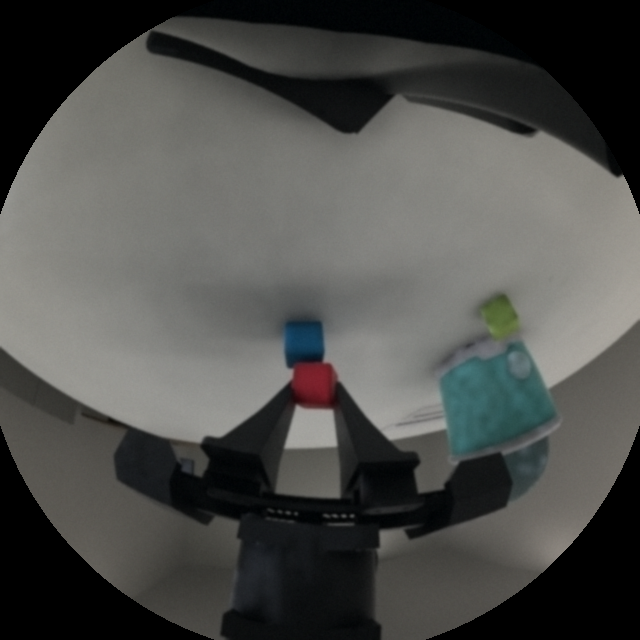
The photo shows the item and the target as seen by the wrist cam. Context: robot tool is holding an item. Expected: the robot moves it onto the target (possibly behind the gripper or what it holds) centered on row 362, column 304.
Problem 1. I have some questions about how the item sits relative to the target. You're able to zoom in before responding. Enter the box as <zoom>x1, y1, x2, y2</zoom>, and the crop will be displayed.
<zoom>250, 310, 370, 430</zoom>
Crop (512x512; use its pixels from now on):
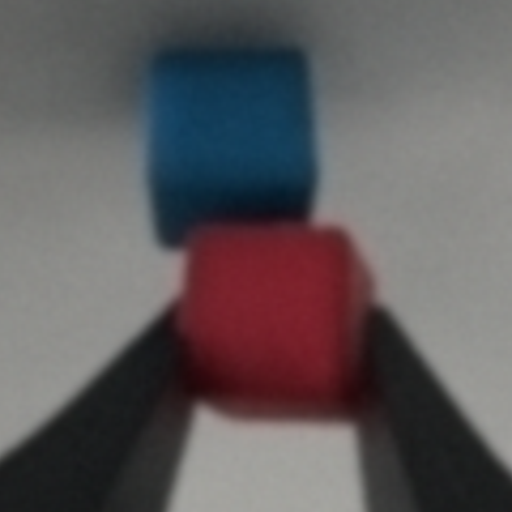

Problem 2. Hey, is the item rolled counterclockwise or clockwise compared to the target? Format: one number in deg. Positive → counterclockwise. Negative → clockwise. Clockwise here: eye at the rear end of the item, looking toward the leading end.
+18

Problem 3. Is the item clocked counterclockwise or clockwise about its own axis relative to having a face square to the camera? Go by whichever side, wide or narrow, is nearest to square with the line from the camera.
Counterclockwise

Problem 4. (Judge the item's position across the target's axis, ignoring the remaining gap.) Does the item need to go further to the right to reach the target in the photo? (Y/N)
N

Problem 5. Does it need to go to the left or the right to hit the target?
left

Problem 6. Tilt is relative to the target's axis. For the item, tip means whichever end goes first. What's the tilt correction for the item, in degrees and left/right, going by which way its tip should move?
7° left

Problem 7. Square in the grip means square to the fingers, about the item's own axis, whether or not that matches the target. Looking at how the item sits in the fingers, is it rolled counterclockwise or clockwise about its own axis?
Counterclockwise

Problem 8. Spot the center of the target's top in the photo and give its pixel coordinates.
x=233, y=223

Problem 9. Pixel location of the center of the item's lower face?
x=287, y=249

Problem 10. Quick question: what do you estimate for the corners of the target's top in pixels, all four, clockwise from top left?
x=148, y=189, x=318, y=186, x=307, y=252, x=158, y=255

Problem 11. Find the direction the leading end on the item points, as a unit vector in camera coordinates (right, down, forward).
[0.07, -0.86, 0.50]

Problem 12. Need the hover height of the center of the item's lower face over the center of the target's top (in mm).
4.8

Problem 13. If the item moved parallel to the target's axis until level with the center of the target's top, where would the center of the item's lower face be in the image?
x=285, y=221
